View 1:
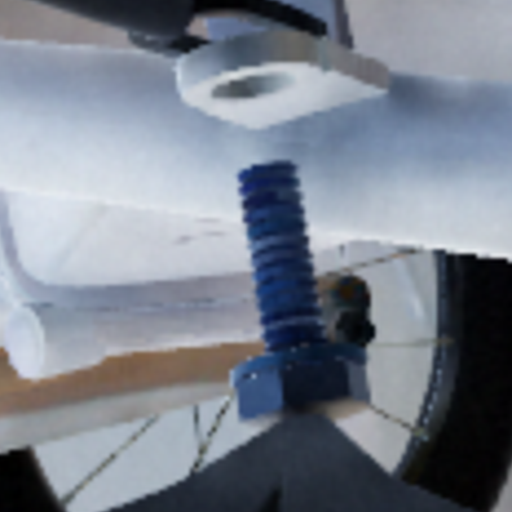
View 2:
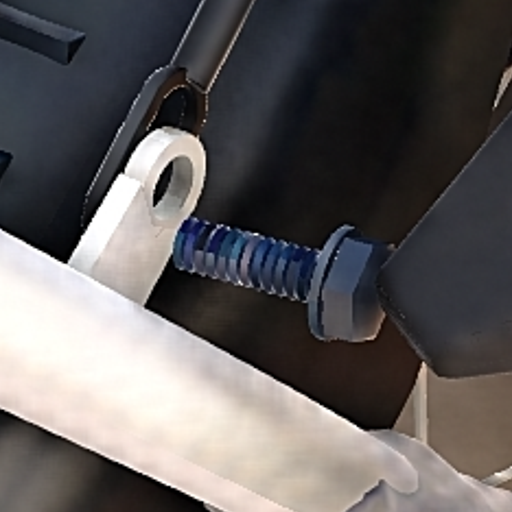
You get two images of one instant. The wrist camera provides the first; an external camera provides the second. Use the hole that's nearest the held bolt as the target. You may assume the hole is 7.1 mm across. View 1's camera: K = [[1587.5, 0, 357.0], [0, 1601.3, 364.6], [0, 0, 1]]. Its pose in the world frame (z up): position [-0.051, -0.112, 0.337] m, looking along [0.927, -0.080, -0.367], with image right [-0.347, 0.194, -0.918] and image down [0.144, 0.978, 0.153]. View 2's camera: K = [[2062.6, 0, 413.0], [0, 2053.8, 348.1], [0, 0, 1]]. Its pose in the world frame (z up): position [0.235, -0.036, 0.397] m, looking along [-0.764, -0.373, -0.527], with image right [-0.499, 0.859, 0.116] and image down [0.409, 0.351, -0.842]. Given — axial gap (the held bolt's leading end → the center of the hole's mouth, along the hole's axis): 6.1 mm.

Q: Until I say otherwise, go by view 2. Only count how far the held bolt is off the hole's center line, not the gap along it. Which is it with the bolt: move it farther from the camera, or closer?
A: Move it farther from the camera, 4 mm.
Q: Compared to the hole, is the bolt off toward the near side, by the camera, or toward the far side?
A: Toward the near side, 4 mm.
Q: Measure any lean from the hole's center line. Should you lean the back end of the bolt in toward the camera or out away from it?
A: toward
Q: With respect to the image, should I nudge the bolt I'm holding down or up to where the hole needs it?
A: up
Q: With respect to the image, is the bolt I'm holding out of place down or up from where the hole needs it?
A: down
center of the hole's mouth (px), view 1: (252, 86)
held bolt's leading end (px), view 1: (266, 173)
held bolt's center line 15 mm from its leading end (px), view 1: (294, 339)
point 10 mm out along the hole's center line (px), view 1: (273, 203)
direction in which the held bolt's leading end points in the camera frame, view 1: [-0.17, -0.96, 0.20]
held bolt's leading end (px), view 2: (186, 243)
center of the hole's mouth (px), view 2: (173, 187)
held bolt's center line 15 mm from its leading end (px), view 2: (315, 277)
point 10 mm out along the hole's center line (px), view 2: (250, 216)
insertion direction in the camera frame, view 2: [-0.86, -0.34, 0.38]
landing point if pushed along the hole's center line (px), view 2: (139, 225)
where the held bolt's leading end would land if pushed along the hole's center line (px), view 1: (254, 105)
